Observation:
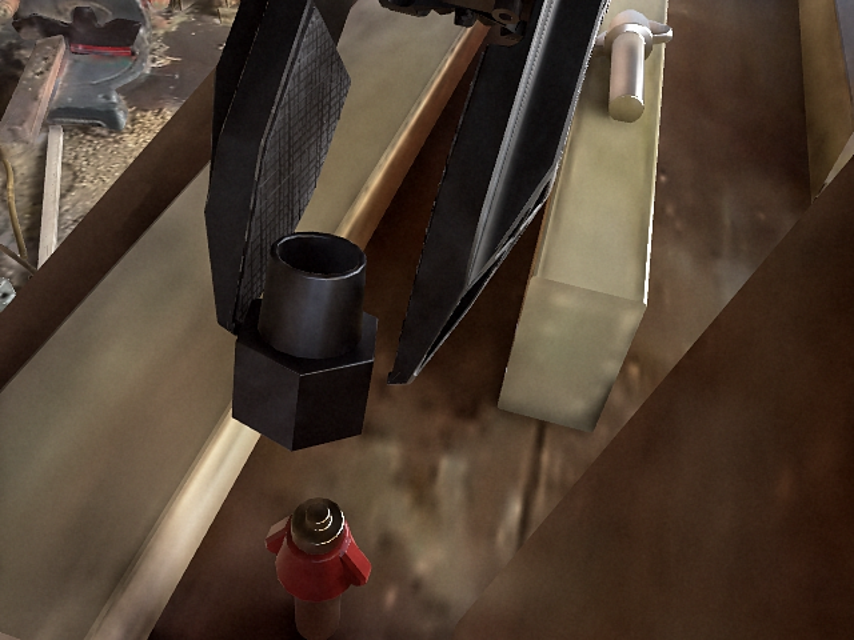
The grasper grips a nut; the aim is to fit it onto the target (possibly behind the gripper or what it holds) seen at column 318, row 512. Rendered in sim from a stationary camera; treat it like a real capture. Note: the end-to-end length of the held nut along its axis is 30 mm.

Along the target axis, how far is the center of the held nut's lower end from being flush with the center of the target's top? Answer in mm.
32 mm
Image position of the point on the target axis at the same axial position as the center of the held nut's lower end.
[318, 416]
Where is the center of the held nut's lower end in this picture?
[301, 403]
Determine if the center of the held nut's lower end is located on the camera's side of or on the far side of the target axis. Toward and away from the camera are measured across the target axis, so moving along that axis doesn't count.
far side
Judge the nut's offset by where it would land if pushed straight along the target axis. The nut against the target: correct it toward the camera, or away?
toward the camera
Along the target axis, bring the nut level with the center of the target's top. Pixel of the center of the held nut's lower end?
[303, 500]
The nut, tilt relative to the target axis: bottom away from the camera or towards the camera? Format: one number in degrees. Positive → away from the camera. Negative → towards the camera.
-12.5
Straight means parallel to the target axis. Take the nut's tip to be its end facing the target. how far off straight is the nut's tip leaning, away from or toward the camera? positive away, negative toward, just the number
-12.5°
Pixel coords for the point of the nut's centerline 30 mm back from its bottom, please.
[319, 252]
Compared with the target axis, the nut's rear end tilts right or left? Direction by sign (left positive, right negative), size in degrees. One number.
-5.7
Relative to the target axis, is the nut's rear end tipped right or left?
right
